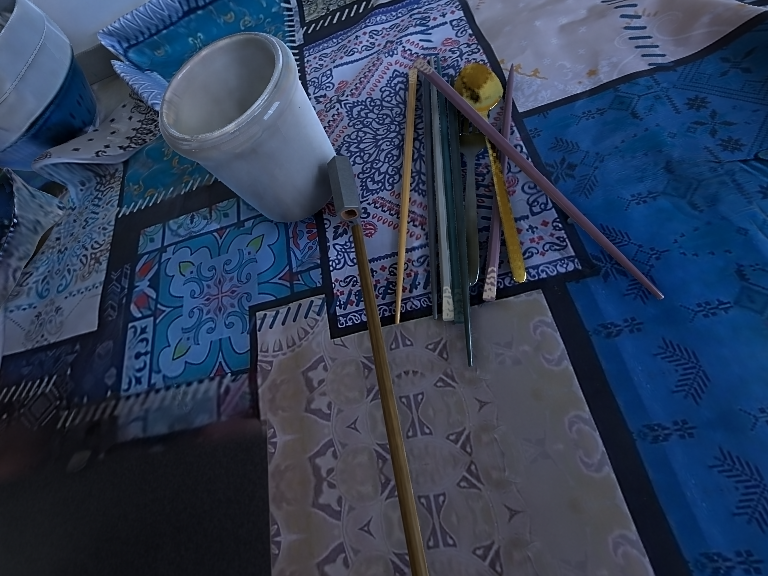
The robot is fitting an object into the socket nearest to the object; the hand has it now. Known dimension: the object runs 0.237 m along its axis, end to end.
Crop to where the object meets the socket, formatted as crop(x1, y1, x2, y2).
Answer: crop(310, 200, 410, 300)
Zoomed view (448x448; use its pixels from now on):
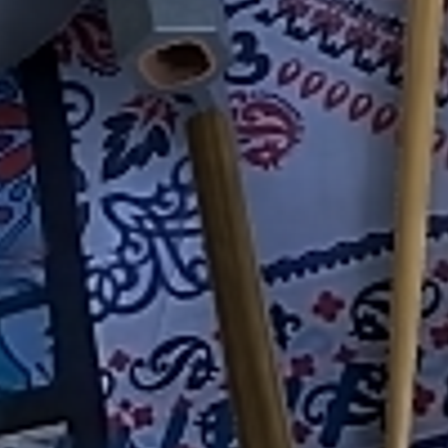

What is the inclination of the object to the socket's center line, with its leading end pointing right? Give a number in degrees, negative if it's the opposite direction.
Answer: 1

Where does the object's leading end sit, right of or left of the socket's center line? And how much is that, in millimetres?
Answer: Right, 3 mm

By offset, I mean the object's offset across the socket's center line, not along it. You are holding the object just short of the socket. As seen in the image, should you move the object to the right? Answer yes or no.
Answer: No

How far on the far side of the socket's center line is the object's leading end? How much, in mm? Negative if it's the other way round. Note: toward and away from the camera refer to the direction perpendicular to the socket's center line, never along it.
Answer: 3

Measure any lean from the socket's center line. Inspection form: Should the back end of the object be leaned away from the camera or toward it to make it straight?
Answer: The back end should be leaned 11° away from the camera.

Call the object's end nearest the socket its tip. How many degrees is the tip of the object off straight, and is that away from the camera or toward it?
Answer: 11°, away from the camera

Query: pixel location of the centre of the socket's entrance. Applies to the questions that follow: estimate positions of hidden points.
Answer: (177, 64)

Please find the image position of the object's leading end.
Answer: (207, 123)

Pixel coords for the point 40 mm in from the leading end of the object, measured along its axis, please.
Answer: (245, 332)

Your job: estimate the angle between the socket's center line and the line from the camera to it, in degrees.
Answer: 54 degrees

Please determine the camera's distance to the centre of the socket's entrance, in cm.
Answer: 20.7 cm

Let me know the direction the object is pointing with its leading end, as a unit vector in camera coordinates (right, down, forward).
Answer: [-0.18, -0.84, 0.52]

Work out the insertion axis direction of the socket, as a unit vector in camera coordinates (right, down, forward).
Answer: [-0.21, -0.92, 0.35]

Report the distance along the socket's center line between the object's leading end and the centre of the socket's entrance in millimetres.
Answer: 9 mm

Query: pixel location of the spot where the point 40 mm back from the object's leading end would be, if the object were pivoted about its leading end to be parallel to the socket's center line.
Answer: (256, 355)

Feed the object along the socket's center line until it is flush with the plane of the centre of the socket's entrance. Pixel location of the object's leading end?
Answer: (197, 73)

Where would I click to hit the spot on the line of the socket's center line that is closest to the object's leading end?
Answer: (187, 114)
